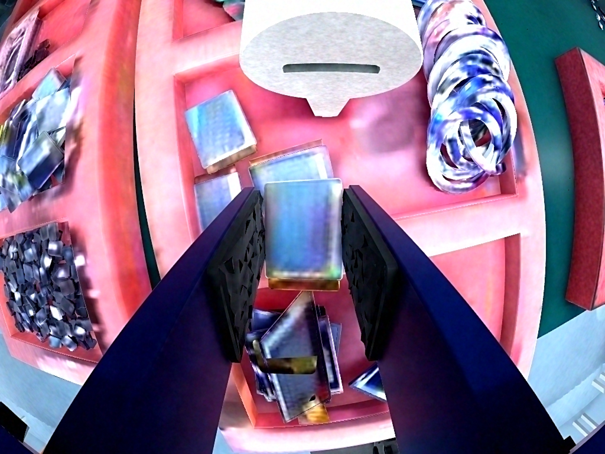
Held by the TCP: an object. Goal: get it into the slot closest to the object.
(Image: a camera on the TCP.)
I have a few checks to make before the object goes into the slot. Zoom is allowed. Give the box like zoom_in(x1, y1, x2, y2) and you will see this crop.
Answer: zoom_in(100, 0, 470, 370)
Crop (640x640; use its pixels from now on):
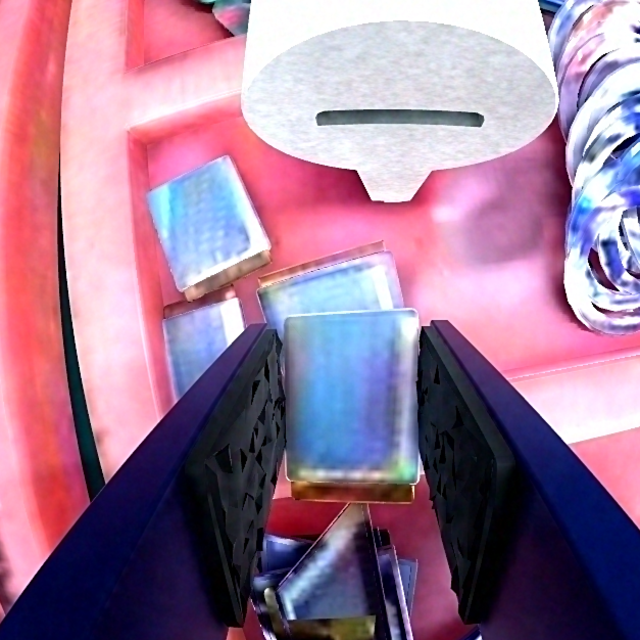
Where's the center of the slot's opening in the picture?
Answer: (400, 116)
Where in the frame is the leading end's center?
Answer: (351, 308)
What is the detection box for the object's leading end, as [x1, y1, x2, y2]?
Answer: [286, 307, 418, 310]
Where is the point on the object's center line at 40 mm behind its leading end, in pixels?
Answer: (354, 500)
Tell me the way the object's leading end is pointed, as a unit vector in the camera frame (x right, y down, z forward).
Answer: [-0.01, -1.00, -0.09]
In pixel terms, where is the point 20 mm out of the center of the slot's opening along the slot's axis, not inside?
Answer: (404, 220)
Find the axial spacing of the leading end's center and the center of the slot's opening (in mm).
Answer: 33 mm
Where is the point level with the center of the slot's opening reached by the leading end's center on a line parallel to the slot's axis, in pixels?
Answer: (350, 156)
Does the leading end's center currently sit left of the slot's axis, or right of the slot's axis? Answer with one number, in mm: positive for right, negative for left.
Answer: -10
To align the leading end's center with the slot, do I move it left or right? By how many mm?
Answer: right, 10 mm
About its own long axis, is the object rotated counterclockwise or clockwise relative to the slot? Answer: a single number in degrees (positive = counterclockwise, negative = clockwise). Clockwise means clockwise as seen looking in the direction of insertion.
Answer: -1
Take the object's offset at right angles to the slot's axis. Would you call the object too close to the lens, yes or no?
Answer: No
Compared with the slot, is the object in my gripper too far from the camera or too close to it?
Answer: It's too far from the camera.
